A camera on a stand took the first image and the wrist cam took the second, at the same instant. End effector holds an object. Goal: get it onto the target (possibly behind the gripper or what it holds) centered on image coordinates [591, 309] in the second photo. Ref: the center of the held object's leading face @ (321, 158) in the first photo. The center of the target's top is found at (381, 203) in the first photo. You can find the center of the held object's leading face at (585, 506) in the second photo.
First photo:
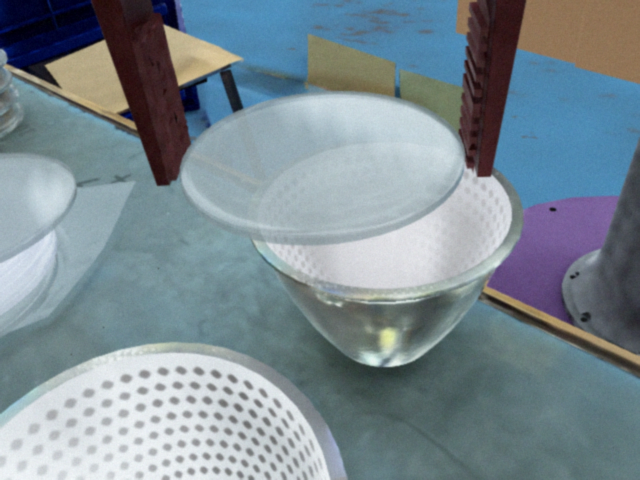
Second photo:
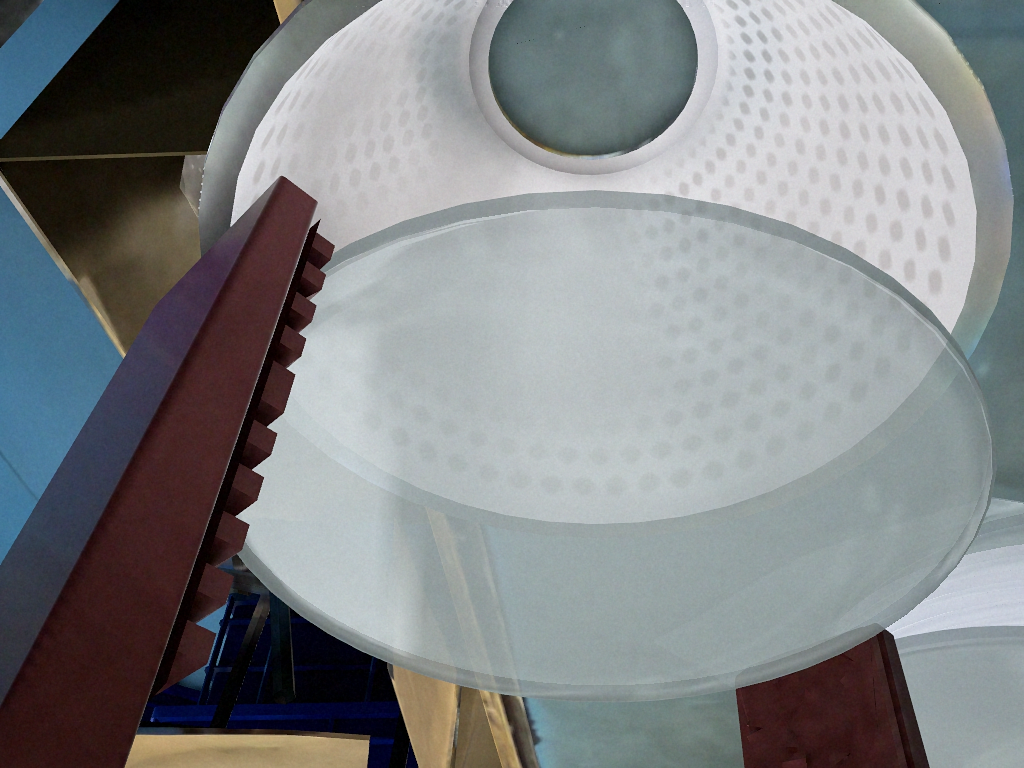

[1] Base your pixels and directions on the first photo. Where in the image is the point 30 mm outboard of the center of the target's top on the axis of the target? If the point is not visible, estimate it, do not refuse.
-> (380, 105)
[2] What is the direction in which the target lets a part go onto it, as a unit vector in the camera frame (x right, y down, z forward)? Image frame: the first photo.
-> [0.07, 0.78, 0.62]
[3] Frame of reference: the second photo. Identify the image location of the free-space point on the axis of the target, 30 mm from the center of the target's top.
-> (590, 566)
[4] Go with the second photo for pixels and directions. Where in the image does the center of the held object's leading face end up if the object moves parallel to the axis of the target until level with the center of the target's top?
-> (585, 470)
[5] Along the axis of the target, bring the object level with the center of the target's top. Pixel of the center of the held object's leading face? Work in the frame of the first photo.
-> (322, 173)
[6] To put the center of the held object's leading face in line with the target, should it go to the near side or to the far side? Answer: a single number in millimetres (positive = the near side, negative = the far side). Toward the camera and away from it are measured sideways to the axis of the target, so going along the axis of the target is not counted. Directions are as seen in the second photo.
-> 24.8
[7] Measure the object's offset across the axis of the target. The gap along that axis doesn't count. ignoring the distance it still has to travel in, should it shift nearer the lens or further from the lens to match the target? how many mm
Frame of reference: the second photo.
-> nearer the lens, 24.8 mm
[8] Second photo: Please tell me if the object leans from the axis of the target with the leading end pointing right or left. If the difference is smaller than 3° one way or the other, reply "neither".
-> neither
